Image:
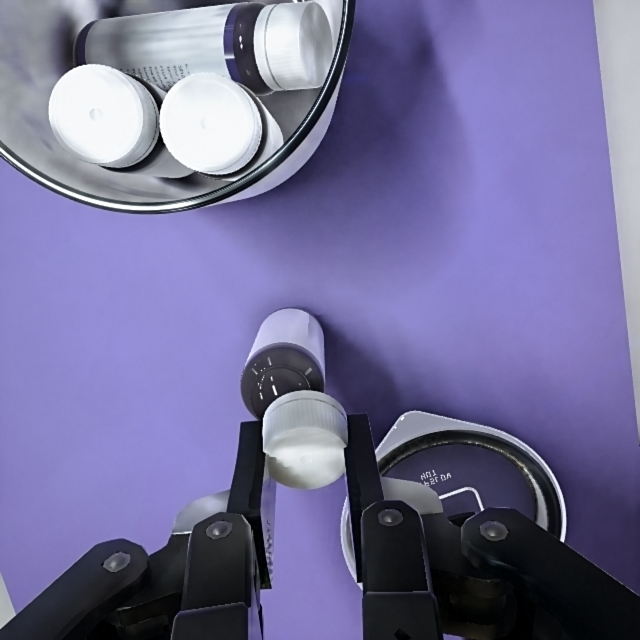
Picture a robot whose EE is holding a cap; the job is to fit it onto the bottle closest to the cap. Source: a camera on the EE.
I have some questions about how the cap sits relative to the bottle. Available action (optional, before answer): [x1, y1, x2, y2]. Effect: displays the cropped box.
[220, 360, 390, 530]
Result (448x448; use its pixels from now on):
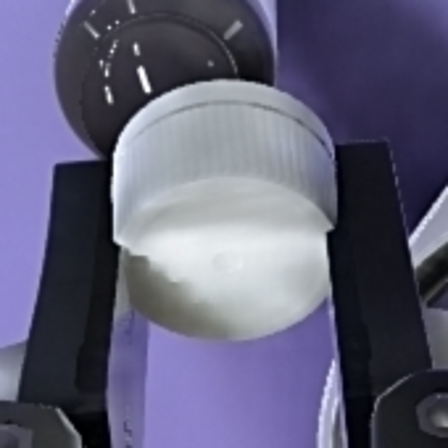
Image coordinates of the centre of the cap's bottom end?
(224, 164)
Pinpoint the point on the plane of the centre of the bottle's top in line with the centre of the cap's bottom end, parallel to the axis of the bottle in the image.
(225, 138)
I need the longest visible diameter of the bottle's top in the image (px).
159 px
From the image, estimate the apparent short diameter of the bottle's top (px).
148 px
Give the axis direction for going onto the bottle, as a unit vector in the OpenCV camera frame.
[-0.01, -0.21, 0.98]
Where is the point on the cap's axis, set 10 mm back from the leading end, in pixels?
(226, 237)
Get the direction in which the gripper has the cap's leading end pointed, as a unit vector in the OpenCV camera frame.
[-0.04, -0.54, 0.84]
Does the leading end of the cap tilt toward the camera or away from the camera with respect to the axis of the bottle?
Toward
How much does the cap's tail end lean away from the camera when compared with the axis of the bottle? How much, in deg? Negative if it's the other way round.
+19.9
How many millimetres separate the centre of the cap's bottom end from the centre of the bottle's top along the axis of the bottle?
6.9 mm
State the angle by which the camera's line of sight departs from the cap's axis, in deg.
41.8°
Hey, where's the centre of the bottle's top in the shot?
(159, 103)
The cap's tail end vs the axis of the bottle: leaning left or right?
Right
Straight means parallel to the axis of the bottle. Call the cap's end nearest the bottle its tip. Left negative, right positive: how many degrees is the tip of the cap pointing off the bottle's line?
-4.1°
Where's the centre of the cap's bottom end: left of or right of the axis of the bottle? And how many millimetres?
Right, 7.0 mm
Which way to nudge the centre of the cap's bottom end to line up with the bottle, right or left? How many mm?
Left, 7.0 mm
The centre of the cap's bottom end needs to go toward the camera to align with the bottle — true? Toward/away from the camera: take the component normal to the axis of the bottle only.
Yes
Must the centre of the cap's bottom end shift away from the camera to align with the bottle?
No
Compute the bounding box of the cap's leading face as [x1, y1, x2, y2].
[113, 77, 334, 244]
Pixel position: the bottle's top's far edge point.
(152, 178)
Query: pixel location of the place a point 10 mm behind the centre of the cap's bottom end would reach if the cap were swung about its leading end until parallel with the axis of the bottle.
(222, 204)
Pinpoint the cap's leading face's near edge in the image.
(237, 77)
